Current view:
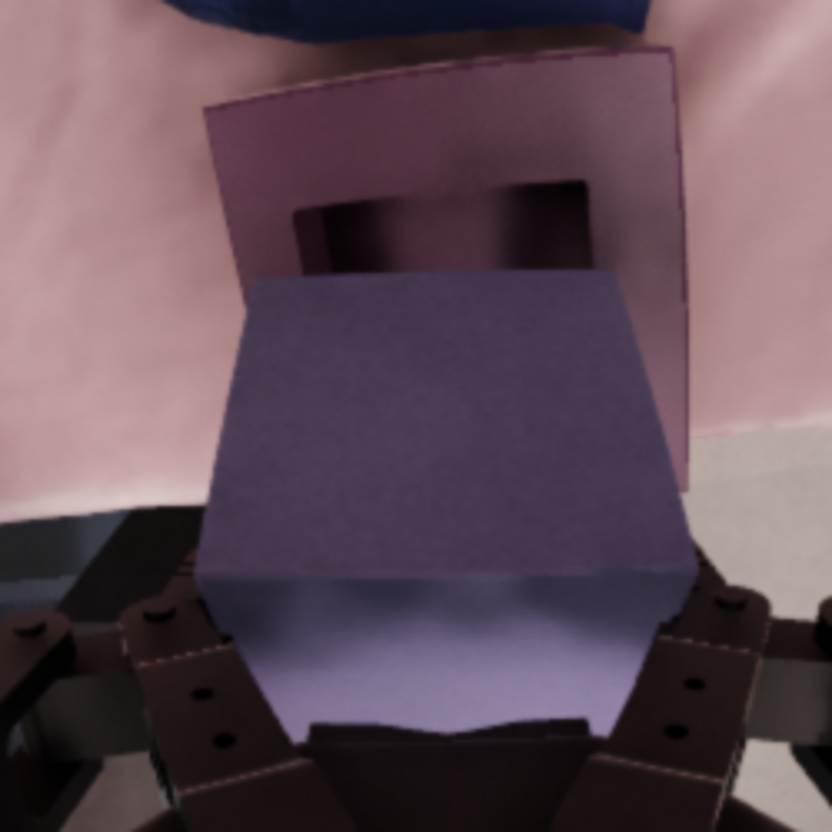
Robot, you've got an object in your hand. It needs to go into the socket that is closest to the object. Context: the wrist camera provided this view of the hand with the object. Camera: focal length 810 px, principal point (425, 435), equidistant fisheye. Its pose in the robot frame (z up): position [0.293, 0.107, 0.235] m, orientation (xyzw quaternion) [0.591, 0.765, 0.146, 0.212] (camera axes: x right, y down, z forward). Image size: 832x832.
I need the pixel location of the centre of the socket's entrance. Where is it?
(454, 332)
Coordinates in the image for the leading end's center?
(437, 400)
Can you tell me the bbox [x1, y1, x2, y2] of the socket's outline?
[290, 177, 605, 463]
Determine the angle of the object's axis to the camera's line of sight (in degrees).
44 deg
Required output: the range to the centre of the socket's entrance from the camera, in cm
20.4 cm
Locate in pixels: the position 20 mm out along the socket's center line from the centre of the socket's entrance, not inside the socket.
(443, 363)
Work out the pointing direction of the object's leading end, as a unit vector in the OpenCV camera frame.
[-0.01, -0.72, 0.69]
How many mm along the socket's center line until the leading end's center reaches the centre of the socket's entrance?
29 mm
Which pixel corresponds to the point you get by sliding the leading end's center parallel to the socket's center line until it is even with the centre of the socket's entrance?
(453, 349)
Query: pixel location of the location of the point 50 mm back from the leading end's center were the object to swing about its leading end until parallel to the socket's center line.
(396, 529)
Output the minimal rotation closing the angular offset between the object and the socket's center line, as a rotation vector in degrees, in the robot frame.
[13, -15, 0]
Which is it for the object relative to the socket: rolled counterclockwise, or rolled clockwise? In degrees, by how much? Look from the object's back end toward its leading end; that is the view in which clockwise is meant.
Clockwise, 8 deg
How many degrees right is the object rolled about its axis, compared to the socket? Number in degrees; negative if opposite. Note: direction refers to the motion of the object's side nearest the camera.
8
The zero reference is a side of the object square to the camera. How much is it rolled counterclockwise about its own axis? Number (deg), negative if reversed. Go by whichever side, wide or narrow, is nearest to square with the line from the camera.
0
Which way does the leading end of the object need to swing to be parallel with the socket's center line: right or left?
Right
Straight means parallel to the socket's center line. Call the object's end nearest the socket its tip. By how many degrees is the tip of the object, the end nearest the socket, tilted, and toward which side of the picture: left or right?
13° to the left
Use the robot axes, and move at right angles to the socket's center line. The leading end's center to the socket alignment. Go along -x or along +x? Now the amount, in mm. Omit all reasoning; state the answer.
-x, 5 mm
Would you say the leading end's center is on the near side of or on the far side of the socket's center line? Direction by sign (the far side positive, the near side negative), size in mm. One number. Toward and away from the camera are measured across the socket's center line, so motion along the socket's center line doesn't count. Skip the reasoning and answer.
5
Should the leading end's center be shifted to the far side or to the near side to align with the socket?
Near side
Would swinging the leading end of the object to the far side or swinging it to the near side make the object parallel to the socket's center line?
Far side
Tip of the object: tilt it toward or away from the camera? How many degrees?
Away, 15°
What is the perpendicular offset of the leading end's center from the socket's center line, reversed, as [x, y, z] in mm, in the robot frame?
[-4.6, -1.0, 0.0]
